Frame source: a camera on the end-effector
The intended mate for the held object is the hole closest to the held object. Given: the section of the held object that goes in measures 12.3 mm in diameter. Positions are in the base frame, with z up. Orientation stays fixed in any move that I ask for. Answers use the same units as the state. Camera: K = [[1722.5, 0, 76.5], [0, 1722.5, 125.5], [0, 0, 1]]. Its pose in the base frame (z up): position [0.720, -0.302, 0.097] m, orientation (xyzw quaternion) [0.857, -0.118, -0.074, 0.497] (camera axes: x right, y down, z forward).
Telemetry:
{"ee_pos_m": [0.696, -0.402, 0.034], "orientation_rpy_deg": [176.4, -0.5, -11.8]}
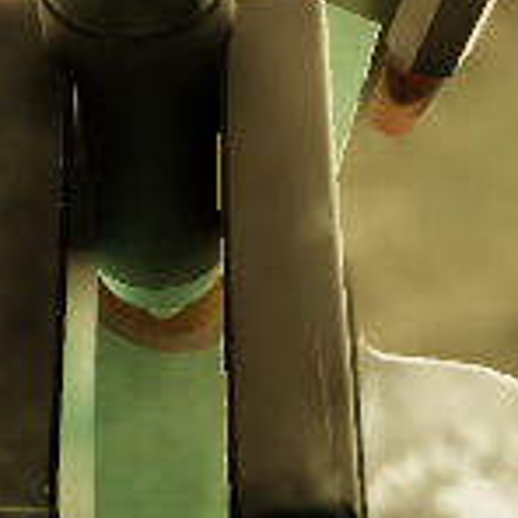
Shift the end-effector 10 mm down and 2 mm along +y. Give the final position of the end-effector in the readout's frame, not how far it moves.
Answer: [0.696, -0.400, 0.024]

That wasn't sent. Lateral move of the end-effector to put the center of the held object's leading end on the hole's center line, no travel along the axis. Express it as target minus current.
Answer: [0.001, 0.000, -0.005]
